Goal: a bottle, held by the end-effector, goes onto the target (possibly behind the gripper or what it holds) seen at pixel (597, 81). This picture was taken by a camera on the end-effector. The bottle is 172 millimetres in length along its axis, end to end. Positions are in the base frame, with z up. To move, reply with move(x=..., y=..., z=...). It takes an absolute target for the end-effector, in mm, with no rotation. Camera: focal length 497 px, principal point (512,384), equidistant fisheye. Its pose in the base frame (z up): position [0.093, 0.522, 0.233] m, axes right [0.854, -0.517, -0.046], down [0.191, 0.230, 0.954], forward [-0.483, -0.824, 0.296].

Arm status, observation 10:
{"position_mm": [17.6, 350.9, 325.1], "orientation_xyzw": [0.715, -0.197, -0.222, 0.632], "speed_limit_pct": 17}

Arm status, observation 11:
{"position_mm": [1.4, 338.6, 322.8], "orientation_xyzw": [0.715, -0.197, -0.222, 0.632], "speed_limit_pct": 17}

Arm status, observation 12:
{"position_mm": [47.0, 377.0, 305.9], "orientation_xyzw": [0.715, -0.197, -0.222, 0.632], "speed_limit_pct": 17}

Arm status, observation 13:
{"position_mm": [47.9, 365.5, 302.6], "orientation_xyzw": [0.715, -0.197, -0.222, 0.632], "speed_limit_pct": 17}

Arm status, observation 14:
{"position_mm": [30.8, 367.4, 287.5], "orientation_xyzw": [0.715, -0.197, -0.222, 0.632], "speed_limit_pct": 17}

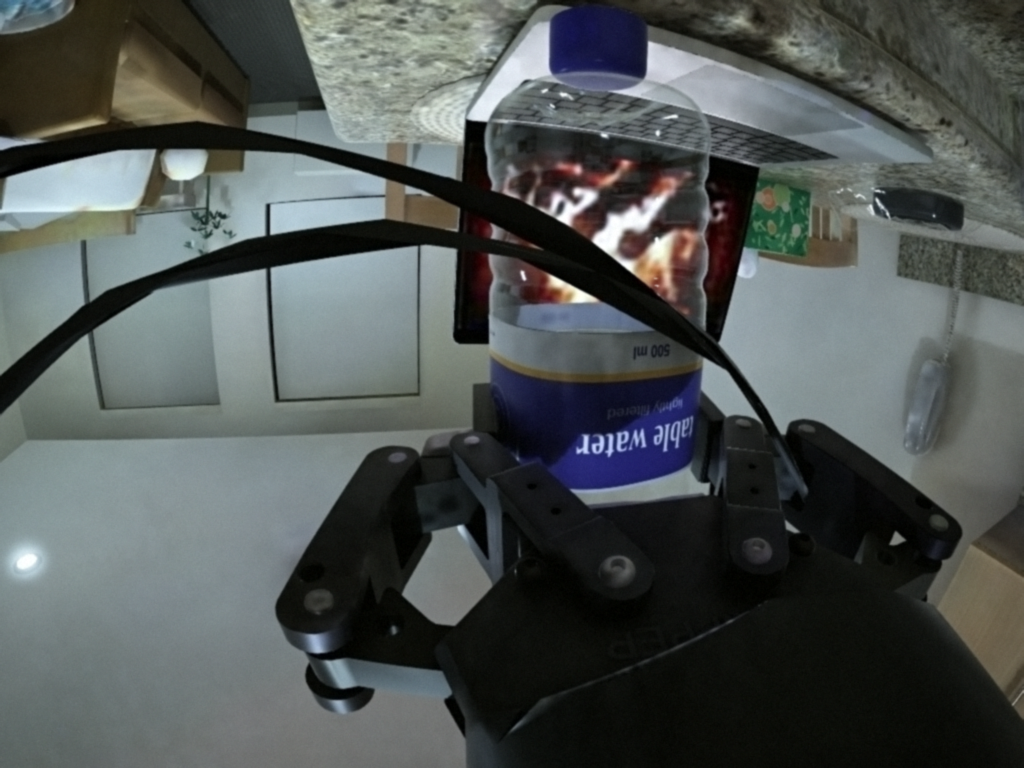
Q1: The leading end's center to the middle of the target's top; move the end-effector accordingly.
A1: move(x=28.3, y=359.1, z=279.4)
